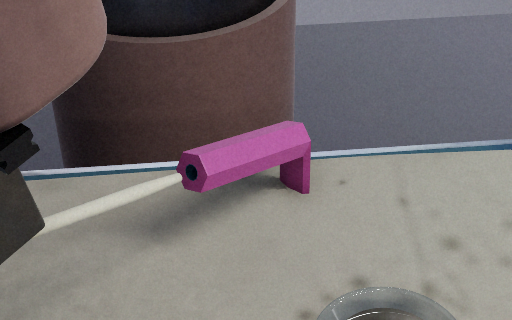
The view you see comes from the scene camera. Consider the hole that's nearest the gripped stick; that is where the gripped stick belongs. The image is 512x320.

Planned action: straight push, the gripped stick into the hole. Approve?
Yes. It's lined up and straight, so slide it straight in.
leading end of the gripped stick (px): [179, 177]
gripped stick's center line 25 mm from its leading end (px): [125, 196]
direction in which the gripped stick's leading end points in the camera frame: [0.65, -0.24, 0.72]
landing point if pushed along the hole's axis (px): [191, 173]
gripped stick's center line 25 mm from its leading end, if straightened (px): [125, 194]
